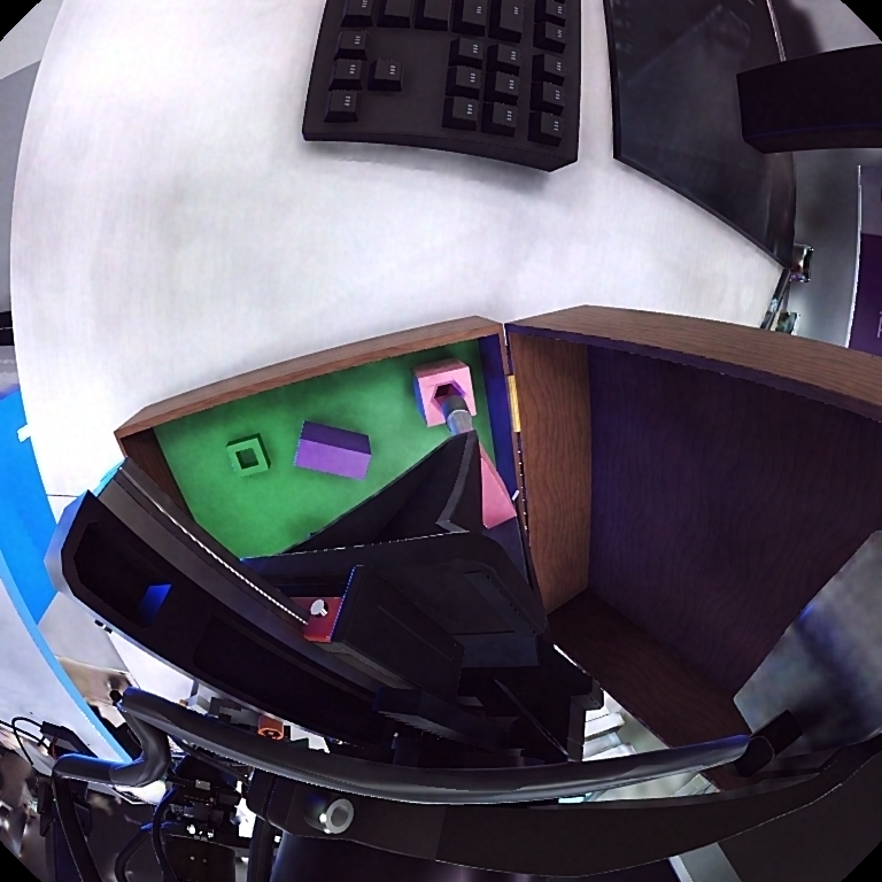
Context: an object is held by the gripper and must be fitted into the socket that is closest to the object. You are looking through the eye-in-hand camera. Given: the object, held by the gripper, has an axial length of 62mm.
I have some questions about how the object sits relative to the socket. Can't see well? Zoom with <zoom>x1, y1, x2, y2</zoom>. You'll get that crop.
<zoom>380, 330, 500, 450</zoom>
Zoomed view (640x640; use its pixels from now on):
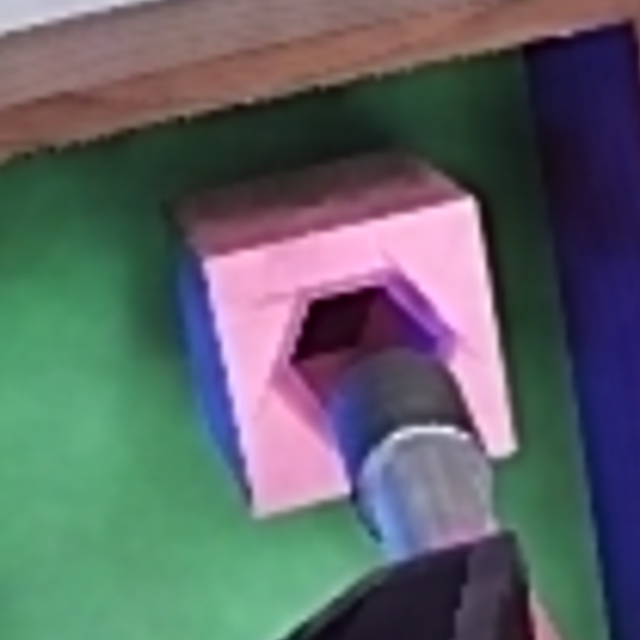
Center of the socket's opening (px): (364, 359)
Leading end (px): (396, 407)
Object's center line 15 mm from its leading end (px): (428, 497)
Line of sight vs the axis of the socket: 22°
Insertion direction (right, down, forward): [-0.22, -0.38, 0.90]
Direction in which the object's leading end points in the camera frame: [-0.14, -0.54, 0.83]
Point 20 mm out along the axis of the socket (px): (420, 425)
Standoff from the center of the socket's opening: 21 mm
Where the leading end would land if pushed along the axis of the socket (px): (338, 339)
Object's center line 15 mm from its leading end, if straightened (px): (444, 465)
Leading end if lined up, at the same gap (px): (423, 429)
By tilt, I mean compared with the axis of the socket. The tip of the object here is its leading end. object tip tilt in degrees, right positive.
5
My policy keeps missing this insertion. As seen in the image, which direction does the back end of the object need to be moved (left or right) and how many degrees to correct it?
Right, 5 degrees
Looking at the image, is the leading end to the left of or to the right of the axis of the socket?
Left
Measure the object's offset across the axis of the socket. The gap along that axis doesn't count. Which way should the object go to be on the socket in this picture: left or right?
right
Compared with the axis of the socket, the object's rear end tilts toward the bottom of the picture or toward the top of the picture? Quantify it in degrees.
10° down
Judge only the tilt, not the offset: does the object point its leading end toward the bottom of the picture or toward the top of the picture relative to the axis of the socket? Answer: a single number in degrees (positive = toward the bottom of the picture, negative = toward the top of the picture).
-10
